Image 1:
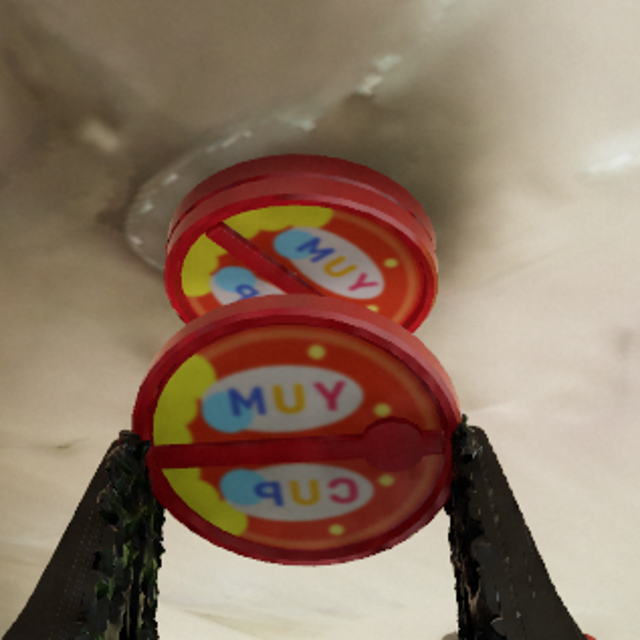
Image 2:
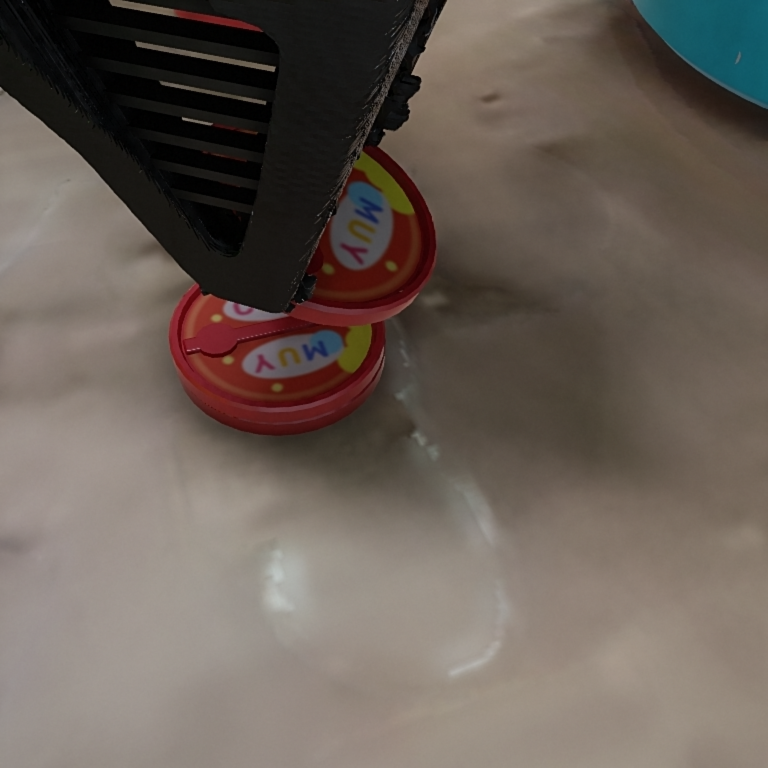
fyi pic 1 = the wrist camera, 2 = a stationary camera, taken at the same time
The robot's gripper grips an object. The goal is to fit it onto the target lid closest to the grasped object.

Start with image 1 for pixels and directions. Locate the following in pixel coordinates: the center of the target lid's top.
(299, 293)

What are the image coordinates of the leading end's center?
(297, 434)

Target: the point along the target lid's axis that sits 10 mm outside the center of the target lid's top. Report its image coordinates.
(297, 338)

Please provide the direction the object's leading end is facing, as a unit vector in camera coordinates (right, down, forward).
[0.09, -0.58, 0.81]

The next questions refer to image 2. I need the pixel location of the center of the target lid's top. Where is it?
(278, 324)

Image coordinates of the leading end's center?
(313, 217)

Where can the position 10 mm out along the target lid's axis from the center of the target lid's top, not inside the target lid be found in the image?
(276, 293)

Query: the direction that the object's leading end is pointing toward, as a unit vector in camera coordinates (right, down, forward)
[-0.41, 0.49, 0.77]

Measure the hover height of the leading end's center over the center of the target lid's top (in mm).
34.9 mm

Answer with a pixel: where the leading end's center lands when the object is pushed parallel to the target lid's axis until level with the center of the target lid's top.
(314, 339)

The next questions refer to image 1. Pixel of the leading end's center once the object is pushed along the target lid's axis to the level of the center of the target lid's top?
(304, 259)

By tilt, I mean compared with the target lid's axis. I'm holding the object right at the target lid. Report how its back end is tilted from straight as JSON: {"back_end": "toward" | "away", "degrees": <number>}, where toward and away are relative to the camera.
{"back_end": "toward", "degrees": 21}

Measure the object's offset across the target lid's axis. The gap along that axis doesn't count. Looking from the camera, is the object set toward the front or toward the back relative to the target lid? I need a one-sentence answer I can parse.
It is set toward the front.

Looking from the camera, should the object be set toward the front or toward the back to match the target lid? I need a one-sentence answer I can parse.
It should be set toward the back.

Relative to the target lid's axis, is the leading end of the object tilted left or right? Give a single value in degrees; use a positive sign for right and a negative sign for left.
2

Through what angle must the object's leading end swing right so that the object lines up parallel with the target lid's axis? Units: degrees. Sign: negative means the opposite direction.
-2
